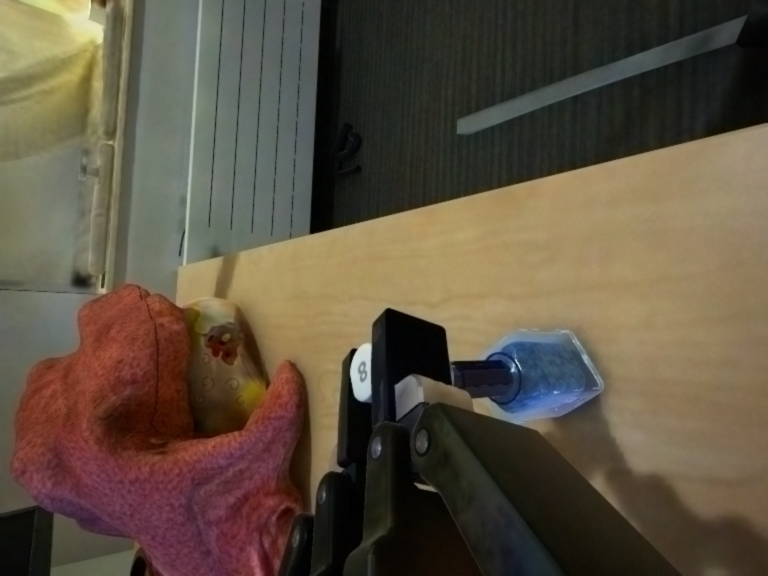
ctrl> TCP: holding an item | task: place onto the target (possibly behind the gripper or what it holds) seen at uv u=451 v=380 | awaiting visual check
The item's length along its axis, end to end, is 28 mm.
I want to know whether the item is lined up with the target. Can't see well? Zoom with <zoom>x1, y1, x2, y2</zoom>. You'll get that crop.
<zoom>300, 280, 490, 470</zoom>
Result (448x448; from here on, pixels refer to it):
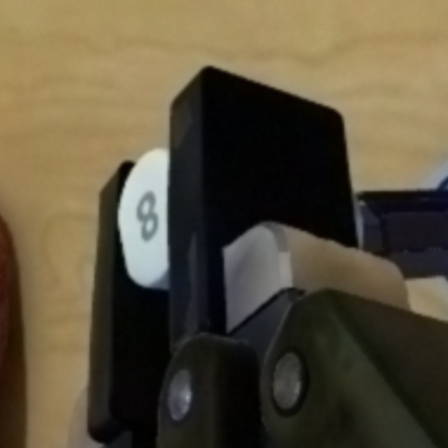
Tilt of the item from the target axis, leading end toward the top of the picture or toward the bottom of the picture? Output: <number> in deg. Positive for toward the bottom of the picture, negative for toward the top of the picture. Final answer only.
7
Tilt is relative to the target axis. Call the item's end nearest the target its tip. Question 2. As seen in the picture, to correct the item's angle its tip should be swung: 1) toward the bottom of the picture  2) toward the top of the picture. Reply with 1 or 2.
2
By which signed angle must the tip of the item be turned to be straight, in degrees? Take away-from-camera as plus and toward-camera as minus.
+3°
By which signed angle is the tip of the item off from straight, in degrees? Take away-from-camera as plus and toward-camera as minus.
-3°
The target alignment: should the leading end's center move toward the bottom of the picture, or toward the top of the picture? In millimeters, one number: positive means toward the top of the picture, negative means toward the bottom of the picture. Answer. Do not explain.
-0.8
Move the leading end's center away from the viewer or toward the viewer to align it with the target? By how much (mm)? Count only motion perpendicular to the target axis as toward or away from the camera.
Away, 1.6 mm
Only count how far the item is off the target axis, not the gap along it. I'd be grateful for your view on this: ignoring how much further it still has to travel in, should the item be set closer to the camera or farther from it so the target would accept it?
farther
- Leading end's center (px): x=321, y=234
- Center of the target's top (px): x=356, y=238
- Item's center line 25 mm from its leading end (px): x=165, y=217
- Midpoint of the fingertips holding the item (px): x=209, y=150
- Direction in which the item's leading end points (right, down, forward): [0.85, 0.18, 0.50]
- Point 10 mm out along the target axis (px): x=303, y=241
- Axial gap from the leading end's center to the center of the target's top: 7.9 mm
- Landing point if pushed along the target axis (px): x=363, y=232
